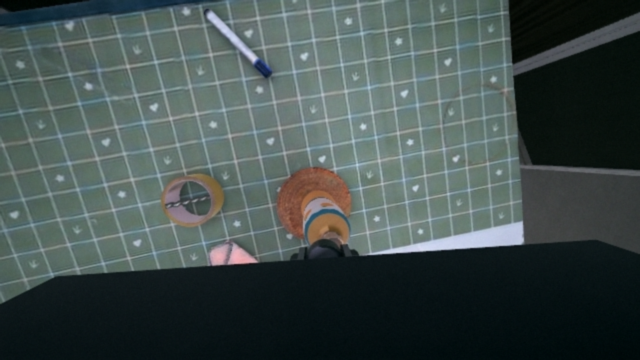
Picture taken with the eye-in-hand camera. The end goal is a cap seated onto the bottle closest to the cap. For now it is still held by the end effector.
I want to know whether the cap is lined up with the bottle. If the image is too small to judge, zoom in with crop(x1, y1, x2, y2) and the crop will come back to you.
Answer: crop(270, 200, 370, 300)
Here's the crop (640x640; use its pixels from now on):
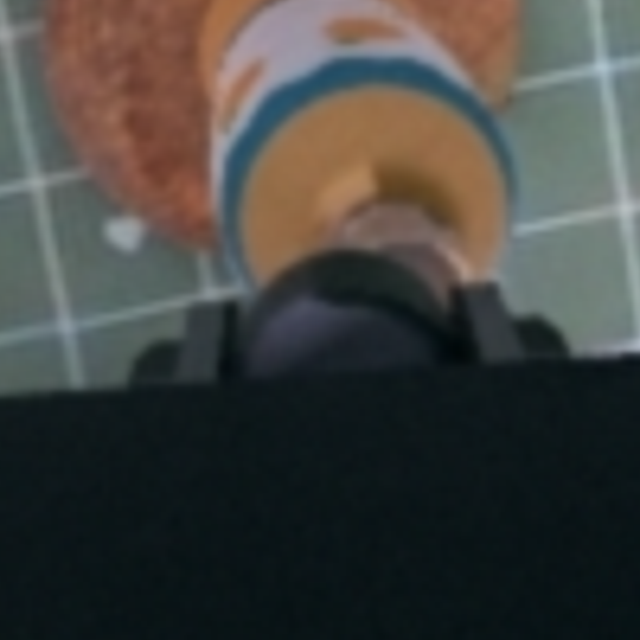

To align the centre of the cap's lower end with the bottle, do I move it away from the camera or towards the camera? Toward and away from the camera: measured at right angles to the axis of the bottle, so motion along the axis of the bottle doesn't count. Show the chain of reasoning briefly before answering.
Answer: Leading end at [345, 343], bottle at [405, 298]
Gap along the axis ≈ 44.7 mm
Pushed straight on, it lands at [315, 226]
Its miss has a component of 97.6 px towards the camera
Scale that way ≈ 5.46 px/mm
Offset = 97.6 / 5.46 = 17.9 mm
Final answer: away

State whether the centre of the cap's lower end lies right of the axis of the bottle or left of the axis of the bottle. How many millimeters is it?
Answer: left, 11.0 mm

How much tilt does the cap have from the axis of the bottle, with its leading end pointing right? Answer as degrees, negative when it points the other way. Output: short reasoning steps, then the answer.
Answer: Leading end at [345, 343]
10 mm back along its center line: [349, 378]
If it were straight, that would be at [354, 376]
The difference has a component of 5.6 px left
At about 7.47 px/mm, that's 5.6 / 7.47 = 0.7 mm
Its back end leans asin(0.7 / 10) = 4° that way, so its leading end points right
Final answer: 4

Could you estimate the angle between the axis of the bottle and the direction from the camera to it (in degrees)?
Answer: 26 deg

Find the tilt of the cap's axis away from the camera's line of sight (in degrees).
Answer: 27 deg

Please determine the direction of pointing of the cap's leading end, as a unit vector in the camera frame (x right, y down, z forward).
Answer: [-0.03, -0.14, 0.99]
